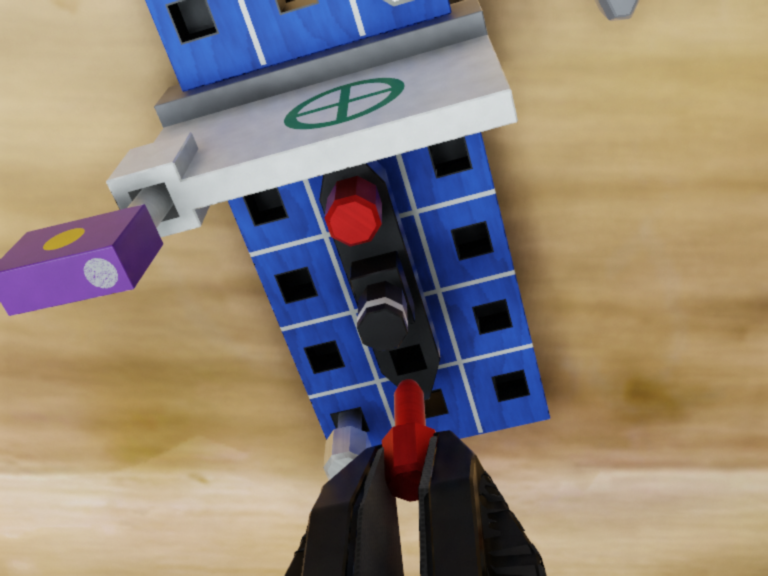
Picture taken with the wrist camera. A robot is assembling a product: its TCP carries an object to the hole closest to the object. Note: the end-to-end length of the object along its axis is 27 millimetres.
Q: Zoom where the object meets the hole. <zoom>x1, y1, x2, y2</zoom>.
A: <zoom>300, 300, 560, 560</zoom>
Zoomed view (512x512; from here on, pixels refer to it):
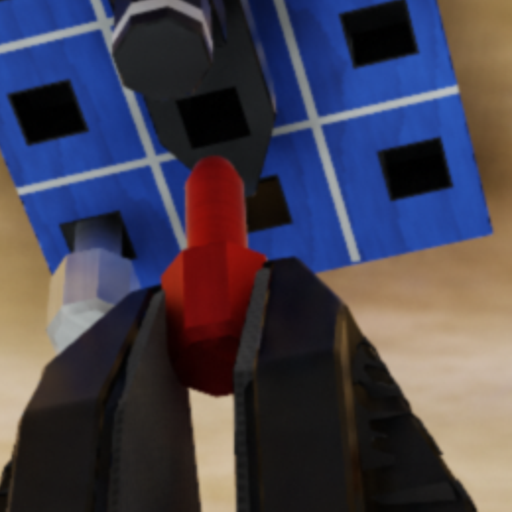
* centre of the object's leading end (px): (213, 167)
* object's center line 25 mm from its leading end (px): (222, 350)
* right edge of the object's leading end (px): (236, 166)
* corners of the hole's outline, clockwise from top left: (174, 100), (235, 85), (251, 135), (191, 149)
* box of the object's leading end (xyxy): [189, 151, 236, 184]
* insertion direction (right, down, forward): [0.00, -0.49, 0.87]
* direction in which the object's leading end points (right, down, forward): [-0.01, -0.63, 0.78]
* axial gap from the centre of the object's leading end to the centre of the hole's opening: 21.2 mm
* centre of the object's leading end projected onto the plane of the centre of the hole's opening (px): (209, 63)
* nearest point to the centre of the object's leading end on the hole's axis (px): (217, 225)
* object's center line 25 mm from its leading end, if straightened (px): (218, 320)
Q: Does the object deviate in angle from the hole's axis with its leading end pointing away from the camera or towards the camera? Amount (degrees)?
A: towards, 9 degrees
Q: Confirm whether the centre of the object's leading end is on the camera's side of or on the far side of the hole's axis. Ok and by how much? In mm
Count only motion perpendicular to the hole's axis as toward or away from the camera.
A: camera's side, 8.0 mm
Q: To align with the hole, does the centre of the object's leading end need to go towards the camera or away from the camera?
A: away
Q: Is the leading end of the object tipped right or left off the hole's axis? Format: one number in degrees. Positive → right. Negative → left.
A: -1
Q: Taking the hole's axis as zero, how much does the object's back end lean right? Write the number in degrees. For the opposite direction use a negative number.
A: 1
